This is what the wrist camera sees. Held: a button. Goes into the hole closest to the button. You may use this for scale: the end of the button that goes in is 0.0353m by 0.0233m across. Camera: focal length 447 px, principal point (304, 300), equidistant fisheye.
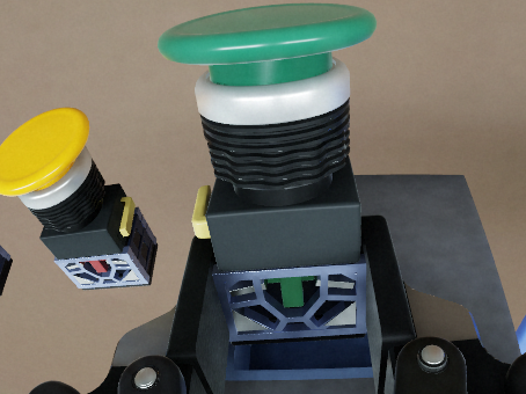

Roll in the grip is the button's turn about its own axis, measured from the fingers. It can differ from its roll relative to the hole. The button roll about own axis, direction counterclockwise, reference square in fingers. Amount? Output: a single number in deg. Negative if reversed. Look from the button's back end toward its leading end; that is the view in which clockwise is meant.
0.2
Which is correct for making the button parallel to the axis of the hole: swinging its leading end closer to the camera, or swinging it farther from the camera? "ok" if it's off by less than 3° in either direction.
Farther
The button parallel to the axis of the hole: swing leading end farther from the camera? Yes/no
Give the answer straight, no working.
Yes
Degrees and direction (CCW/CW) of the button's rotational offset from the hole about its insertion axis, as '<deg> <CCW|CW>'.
2.0 CCW
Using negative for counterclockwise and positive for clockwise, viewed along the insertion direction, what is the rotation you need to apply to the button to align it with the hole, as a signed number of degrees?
+2.0°
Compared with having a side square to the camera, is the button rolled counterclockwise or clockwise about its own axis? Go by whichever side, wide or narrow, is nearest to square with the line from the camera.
Clockwise
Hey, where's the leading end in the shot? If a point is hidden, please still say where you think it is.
(297, 313)
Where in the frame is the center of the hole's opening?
(307, 323)
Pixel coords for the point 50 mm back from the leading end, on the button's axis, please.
(278, 142)
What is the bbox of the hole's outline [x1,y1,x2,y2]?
[232, 281, 383, 370]
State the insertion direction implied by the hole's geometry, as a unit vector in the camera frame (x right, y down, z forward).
[0.06, 0.57, 0.82]
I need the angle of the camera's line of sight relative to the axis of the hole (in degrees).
32.0°
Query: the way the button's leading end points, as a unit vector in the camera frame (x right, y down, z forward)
[0.07, 0.71, 0.70]
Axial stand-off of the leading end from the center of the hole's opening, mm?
5.4 mm
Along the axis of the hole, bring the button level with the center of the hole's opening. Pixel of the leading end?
(298, 323)
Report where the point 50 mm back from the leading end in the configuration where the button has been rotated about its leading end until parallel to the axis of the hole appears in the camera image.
(279, 167)
